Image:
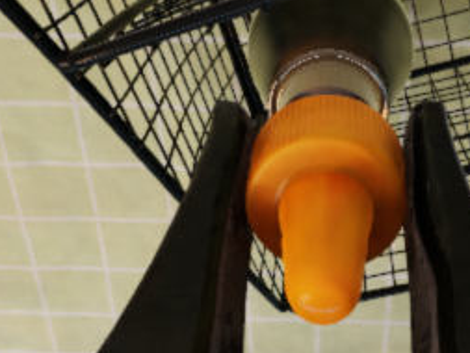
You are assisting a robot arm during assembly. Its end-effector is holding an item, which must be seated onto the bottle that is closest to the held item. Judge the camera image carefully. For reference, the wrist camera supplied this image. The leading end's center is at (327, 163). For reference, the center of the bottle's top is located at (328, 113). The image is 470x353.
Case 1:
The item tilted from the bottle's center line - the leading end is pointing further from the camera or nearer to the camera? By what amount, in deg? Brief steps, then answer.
Leading end at (327, 163)
30 mm back along its center line: (324, 249)
If it were straight, that would be at (324, 246)
The difference has a component of 2.7 px further from the camera
At about 4.97 px/mm, that's 2.7 / 4.97 = 0.5 mm
Its back end leans asin(0.5 / 30) = 1° that way, so its leading end points nearer to the camera
So: 1° nearer

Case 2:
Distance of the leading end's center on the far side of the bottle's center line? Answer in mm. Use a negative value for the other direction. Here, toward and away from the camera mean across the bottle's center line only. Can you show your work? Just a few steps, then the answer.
Leading end at (327, 163), bottle at (328, 113)
Gap along the axis ≈ 31.3 mm
Pushed straight on, it lands at (329, 106)
Its miss has a component of 7.1 px nearer to the camera
Scale that way ≈ 3.63 px/mm
Offset = 7.1 / 3.63 = 2.0 mm
So: -2.0

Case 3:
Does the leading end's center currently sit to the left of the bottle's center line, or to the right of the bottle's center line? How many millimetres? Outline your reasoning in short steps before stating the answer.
Leading end at (327, 163), bottle at (328, 113)
Gap along the axis ≈ 31.3 mm
Pushed straight on, it lands at (329, 106)
Its miss has a component of 0.7 px to the right
Scale that way ≈ 3.91 px/mm
Offset = 0.7 / 3.91 = 0.2 mm
So: 0.2 mm right
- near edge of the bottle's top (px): (329, 64)
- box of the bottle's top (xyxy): [278, 65, 378, 158]
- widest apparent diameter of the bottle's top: 101 px
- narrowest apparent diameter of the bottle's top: 93 px
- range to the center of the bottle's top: 15.6 cm
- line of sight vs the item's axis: 28°
